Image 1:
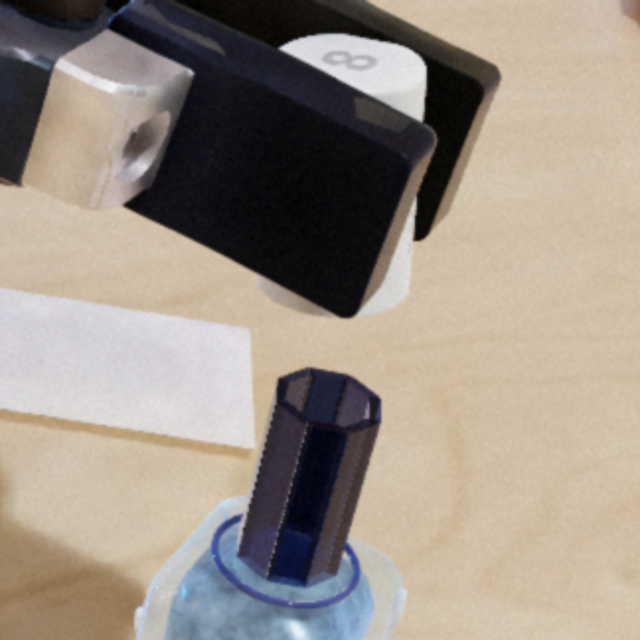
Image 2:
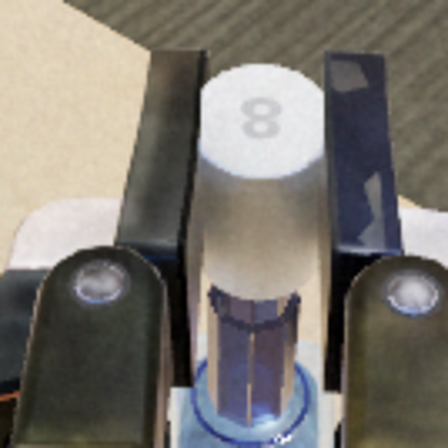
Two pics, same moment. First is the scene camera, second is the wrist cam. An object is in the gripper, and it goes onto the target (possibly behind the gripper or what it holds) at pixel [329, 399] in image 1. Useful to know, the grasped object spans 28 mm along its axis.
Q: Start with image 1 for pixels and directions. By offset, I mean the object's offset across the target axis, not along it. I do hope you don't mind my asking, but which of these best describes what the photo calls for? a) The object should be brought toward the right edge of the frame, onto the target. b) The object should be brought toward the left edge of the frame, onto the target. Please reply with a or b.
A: a
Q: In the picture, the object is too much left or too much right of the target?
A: Too much left
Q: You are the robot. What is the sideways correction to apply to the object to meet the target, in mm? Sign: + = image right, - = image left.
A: +3.2 mm
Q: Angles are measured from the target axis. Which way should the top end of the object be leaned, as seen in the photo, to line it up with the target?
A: Right
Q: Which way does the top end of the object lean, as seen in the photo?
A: Left
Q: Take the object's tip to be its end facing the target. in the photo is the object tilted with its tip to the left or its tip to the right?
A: right
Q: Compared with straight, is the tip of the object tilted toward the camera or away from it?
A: The tip is tilted 3° toward the camera.
